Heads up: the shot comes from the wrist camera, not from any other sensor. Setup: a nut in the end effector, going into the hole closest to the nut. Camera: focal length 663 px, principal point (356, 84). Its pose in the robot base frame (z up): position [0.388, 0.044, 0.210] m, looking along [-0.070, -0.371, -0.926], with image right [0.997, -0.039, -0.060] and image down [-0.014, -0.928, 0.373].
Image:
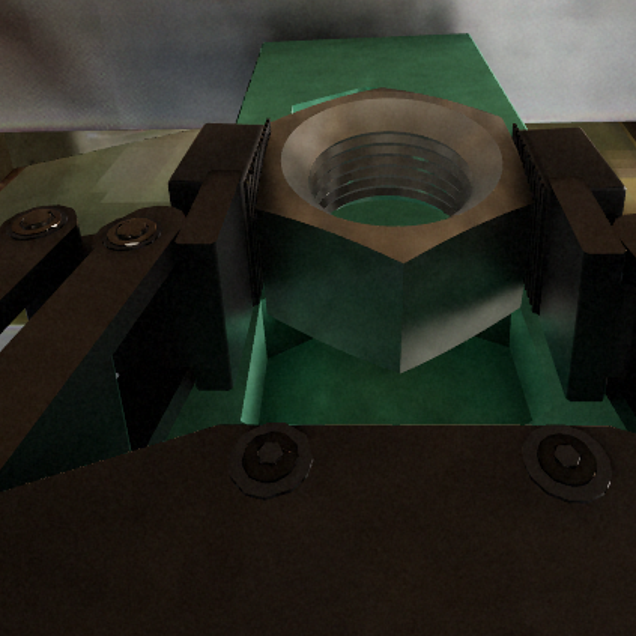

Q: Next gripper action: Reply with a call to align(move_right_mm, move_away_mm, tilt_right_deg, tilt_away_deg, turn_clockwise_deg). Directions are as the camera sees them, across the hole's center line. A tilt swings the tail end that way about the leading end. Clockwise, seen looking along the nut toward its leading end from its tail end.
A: align(0.1, -8.8, -2, 7, 0)

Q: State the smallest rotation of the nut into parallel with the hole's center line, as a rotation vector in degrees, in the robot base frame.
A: [-7, 0, 2]

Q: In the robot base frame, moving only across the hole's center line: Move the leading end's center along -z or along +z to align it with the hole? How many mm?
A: 8.8 mm +z

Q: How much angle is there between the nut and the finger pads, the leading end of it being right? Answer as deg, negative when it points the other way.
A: 0

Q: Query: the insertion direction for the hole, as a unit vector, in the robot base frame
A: [0.00, -1.00, 0.00]
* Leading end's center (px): (389, 262)
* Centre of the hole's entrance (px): (392, 347)
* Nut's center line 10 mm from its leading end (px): (390, 207)
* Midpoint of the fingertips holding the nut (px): (391, 172)
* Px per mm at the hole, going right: 7.4
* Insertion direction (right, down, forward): [0.04, 0.93, 0.37]
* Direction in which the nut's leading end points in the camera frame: [0.01, 0.88, 0.48]
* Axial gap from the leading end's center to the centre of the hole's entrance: 7.2 mm
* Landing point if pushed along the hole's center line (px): (390, 303)
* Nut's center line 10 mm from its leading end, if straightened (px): (387, 202)
